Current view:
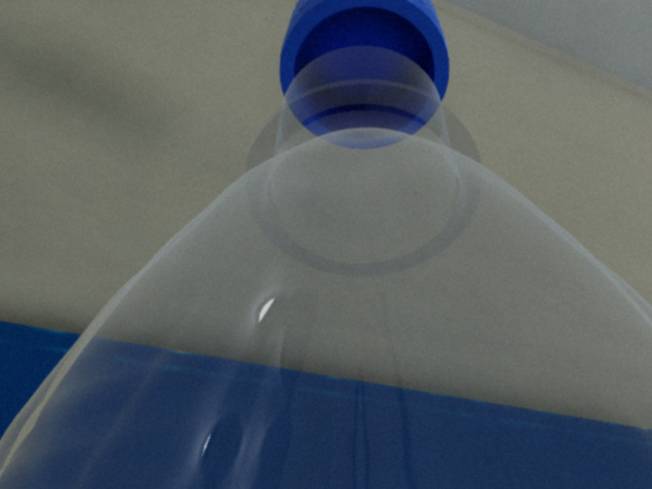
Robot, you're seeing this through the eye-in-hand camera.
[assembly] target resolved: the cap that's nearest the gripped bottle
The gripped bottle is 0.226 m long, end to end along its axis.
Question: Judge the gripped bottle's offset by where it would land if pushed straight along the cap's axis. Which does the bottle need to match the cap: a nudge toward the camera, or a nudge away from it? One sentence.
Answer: It needs a nudge away from the camera.
